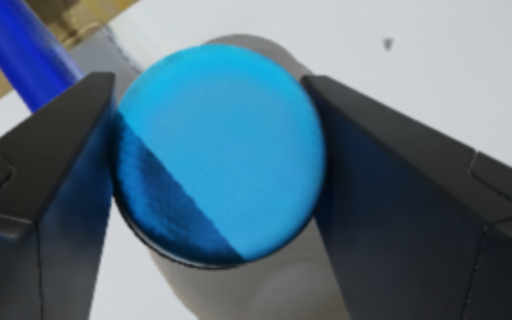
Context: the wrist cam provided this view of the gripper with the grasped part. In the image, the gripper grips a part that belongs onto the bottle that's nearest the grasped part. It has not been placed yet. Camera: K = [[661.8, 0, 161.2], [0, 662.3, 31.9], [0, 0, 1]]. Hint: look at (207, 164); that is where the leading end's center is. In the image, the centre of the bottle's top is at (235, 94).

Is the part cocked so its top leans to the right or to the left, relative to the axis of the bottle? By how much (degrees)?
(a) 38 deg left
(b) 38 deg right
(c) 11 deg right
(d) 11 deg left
c
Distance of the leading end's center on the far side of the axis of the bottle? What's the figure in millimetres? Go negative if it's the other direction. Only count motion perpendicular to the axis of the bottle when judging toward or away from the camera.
-15
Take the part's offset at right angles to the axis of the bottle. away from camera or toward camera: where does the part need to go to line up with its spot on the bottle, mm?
away from camera, 15 mm
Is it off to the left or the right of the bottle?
left
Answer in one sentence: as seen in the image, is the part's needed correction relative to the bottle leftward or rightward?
Its needed correction is rightward.
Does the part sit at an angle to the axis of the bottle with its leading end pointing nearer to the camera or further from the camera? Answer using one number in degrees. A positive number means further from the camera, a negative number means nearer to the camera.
16
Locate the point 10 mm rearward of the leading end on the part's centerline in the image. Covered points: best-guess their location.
(216, 154)
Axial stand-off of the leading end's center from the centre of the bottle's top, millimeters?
8 mm
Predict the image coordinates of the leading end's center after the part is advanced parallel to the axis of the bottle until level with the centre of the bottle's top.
(214, 181)
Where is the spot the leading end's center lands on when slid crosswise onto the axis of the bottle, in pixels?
(230, 73)
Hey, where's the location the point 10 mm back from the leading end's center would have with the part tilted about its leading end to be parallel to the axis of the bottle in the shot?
(198, 140)
